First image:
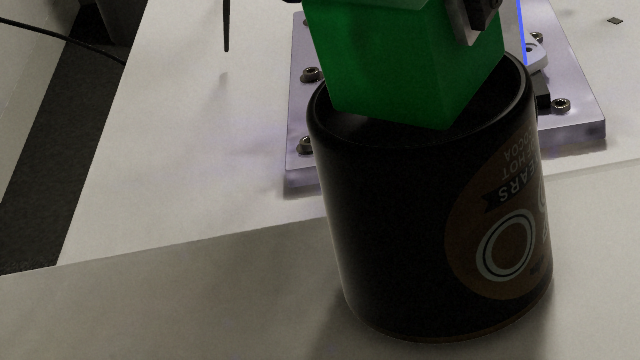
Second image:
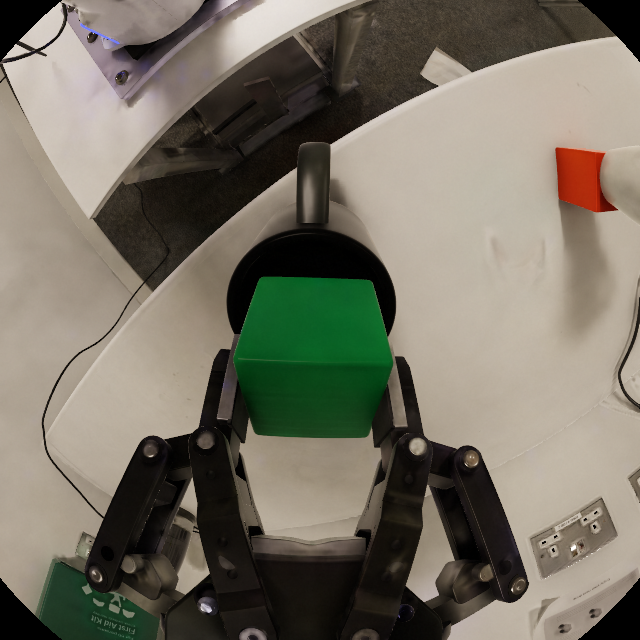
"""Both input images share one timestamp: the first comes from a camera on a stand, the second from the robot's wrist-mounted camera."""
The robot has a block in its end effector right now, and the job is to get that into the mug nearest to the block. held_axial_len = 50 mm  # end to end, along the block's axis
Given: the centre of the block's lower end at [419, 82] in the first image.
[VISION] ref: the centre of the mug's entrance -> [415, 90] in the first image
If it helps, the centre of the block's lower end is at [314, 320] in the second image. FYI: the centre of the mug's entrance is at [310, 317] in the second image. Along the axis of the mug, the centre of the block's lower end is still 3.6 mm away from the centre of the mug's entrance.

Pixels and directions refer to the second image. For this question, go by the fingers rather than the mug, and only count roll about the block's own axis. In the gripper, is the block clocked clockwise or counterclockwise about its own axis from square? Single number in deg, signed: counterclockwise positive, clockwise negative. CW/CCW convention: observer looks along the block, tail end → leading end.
+1

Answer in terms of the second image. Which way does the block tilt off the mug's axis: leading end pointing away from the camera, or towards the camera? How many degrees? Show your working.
Leading end at [314, 320]
50 mm back along its center line: [312, 409]
If it were straight, that would be at [310, 398]
The difference has a component of 11.1 px away from the camera
At about 1.85 px/mm, that's 11.1 / 1.85 = 6.0 mm
Its tail end leans asin(6.0 / 50) = 7° that way, so its leading end points towards the camera
Answer: 7 degrees towards

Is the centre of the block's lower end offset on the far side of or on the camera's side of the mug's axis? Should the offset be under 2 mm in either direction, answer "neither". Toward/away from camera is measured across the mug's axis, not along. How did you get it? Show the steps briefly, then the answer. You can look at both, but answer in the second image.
The second image: leading end at [314, 320], mug at [310, 317]
The first image: leading end at [419, 82], mug at [415, 90]
Let g be the gap along the axis, d the offset away from the second image's camera, and s the offset to the right in the second image
s ≈ 2.3 mm
In the second image it looks 1.5 mm out along the axis: 0.52 g + 0.85 d - 0.01 s = 1.5
In the first image it looks 2.6 mm out along the axis: 0.87 g - 0.39 d - 0.29 s = 2.6
Solving: g = 3.6 mm, d = -0.4 mm
Answer: neither
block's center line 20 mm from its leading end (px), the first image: [409, 38]
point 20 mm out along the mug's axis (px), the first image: [407, 43]
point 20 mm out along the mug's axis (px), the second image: [308, 341]
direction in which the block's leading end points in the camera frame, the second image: [0.00, -0.63, 0.78]
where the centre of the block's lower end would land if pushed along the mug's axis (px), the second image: [314, 316]
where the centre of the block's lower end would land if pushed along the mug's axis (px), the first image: [421, 90]
